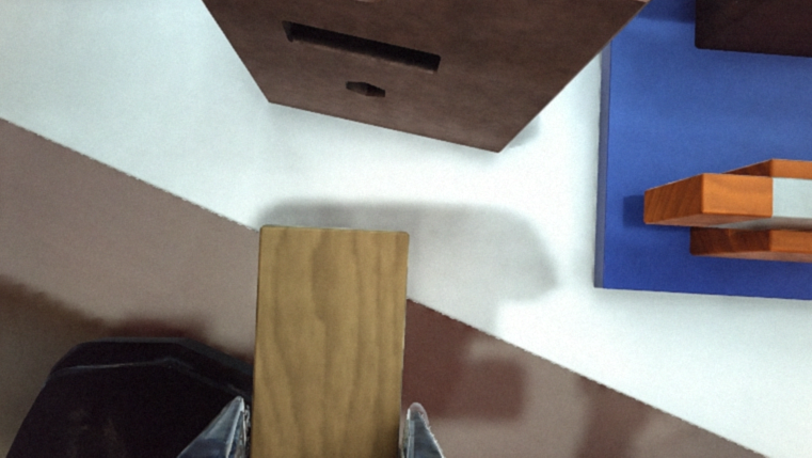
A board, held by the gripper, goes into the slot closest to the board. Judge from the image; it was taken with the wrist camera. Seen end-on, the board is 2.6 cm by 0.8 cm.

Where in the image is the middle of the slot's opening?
[362, 48]

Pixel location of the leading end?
[335, 227]

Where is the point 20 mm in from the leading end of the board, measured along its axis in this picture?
[330, 338]

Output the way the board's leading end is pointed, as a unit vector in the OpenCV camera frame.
[0.05, -1.00, -0.03]

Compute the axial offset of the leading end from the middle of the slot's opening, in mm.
32.5 mm

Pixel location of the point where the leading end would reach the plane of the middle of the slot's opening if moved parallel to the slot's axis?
[374, 55]

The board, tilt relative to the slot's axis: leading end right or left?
Left

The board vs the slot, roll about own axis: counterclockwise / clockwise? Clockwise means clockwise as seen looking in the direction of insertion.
Clockwise

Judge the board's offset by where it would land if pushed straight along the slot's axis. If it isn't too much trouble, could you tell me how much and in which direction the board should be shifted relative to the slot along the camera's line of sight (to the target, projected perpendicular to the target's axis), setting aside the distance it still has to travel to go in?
2.0 mm toward the camera

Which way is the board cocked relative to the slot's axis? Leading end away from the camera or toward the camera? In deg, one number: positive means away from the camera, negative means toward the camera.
-5.1

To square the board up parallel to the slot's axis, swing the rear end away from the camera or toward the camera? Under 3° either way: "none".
Toward
